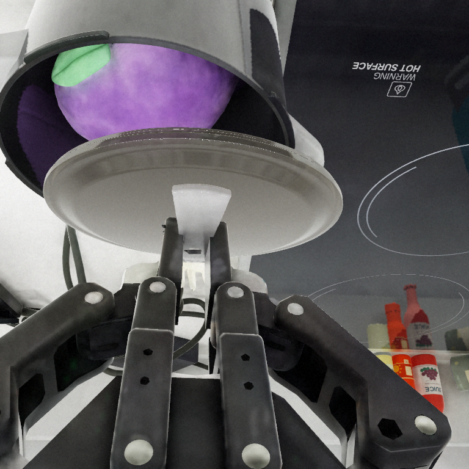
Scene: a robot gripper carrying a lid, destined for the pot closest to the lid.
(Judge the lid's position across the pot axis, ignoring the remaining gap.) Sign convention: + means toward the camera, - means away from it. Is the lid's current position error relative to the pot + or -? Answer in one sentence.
The error is -.
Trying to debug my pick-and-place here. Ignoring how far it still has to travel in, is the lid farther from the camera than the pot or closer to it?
Farther
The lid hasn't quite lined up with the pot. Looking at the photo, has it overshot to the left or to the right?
It has overshot to the right.
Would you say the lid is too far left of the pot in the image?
No
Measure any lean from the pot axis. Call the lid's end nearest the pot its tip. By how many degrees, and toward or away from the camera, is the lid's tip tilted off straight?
10 degrees, toward the camera.
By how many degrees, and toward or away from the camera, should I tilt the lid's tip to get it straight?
10 degrees, away from the camera.
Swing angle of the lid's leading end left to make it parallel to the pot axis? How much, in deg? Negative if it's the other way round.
-1
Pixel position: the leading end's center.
(195, 201)
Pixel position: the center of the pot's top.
(146, 156)
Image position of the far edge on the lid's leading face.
(186, 247)
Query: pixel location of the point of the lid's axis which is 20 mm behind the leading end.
(193, 249)
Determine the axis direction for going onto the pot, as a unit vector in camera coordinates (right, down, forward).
[0.01, -0.86, 0.51]
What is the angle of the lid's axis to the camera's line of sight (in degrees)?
66°
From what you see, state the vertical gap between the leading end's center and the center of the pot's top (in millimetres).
17 mm
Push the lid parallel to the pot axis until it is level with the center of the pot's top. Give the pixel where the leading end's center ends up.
(197, 168)
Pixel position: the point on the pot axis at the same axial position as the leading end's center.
(142, 190)
